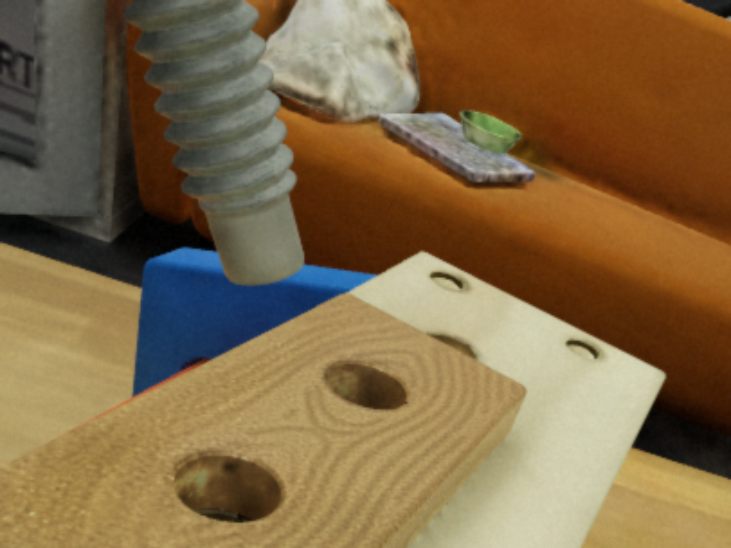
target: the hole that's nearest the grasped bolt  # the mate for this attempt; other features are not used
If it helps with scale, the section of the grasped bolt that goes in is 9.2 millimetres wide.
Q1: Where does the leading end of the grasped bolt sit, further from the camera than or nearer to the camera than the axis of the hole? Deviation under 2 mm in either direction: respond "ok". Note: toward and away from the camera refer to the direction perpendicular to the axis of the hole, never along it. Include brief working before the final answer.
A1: Bottom at (266, 270), hole at (229, 484)
Gap along the axis ≈ 29.6 mm
Pushed straight in, it lands at (227, 482)
Its miss has a component of 2.0 px further from the camera
Scale that way ≈ 4.97 px/mm
Offset = 2.0 / 4.97 = 0.4 mm
Final answer: ok

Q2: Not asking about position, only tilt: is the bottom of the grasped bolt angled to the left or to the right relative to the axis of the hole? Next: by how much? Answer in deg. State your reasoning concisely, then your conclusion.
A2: Bottom at (266, 270)
20 mm back along its center line: (205, 61)
If it were straight, that would be at (302, 72)
The difference has a component of 99.3 px to the left
At about 11.85 px/mm, that's 99.3 / 11.85 = 8.4 mm
Its tail end leans asin(8.4 / 20) = 25° that way, so its bottom points to the right
Final answer: 25 deg right
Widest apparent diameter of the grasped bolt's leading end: 81 px
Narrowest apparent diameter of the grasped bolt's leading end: 31 px
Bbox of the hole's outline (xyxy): [173, 452, 282, 519]
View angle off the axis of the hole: 51 deg
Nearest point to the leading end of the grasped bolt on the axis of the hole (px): (268, 272)
